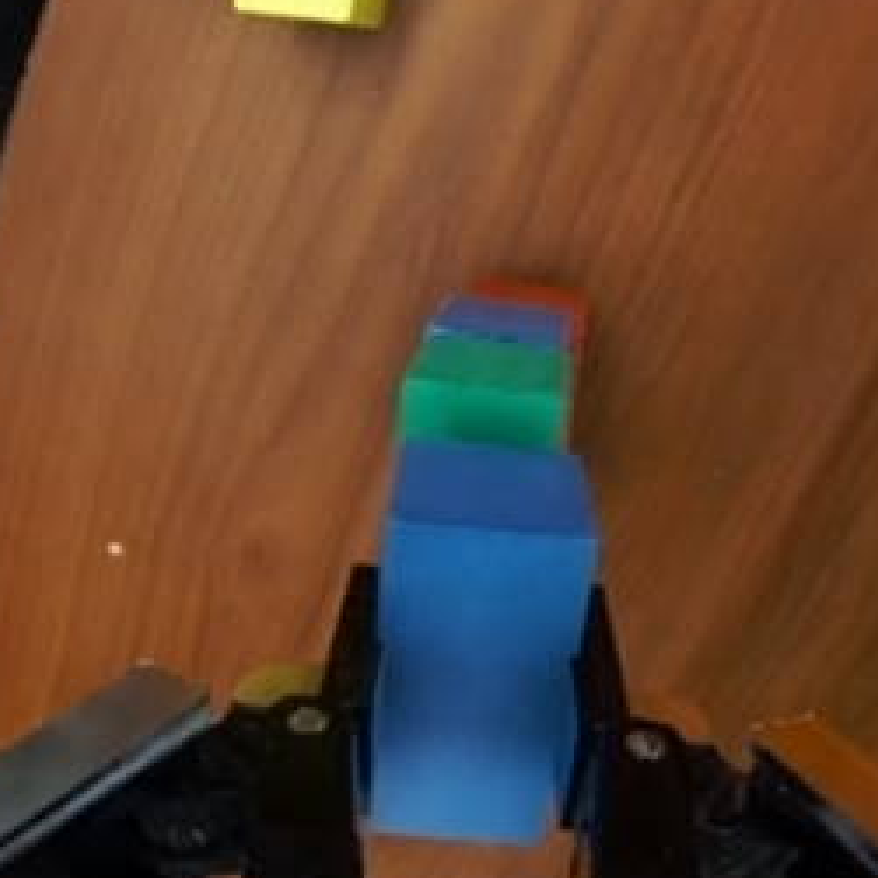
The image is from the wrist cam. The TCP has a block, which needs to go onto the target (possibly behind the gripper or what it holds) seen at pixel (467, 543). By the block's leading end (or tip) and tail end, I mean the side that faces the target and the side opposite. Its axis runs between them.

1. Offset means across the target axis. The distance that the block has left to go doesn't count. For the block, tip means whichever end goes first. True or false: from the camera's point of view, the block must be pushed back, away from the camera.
False
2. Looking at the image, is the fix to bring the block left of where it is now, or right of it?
The fix is to bring it left.
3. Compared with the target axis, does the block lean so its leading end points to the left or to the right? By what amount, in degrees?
7 degrees left
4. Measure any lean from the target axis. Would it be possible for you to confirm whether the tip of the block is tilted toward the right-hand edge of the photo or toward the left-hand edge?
It is tilted toward the left-hand edge.
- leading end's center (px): [472, 600]
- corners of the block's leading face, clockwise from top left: [400, 433], [579, 451], [533, 735], [381, 721]
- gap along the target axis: 8.9 mm
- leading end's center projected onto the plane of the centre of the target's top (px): [479, 575]
